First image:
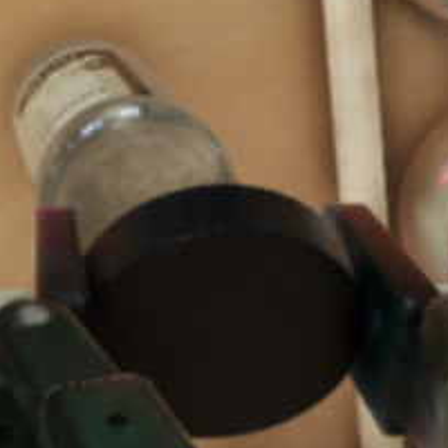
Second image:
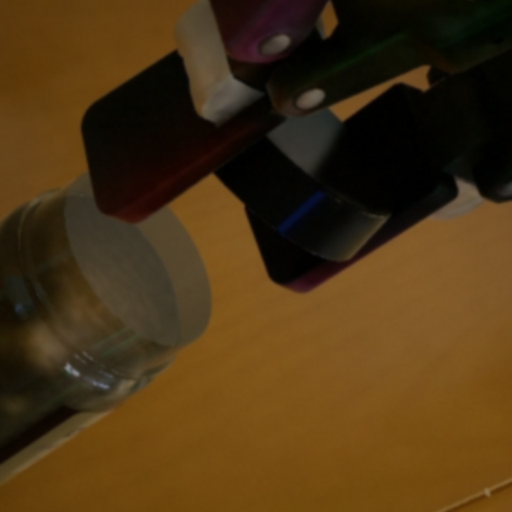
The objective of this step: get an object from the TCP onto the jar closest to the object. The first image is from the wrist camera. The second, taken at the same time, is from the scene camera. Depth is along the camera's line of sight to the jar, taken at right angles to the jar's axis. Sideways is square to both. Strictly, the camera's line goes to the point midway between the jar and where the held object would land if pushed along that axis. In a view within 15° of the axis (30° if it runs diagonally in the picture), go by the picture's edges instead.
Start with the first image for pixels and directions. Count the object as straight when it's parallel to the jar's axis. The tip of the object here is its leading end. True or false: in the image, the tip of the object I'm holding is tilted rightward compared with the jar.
True
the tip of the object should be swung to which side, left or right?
left
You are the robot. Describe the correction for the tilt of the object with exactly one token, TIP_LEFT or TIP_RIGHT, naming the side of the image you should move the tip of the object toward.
TIP_LEFT
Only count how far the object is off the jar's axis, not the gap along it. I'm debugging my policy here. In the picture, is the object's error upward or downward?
Upward
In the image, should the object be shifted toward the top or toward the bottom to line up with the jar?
Toward the bottom
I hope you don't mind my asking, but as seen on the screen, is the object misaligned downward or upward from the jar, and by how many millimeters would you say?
Upward, 0.7 mm
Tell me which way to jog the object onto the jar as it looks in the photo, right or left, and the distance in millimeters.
Left, 1.8 millimeters
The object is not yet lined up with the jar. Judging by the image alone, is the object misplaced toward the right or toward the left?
Toward the right
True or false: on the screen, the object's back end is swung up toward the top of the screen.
False
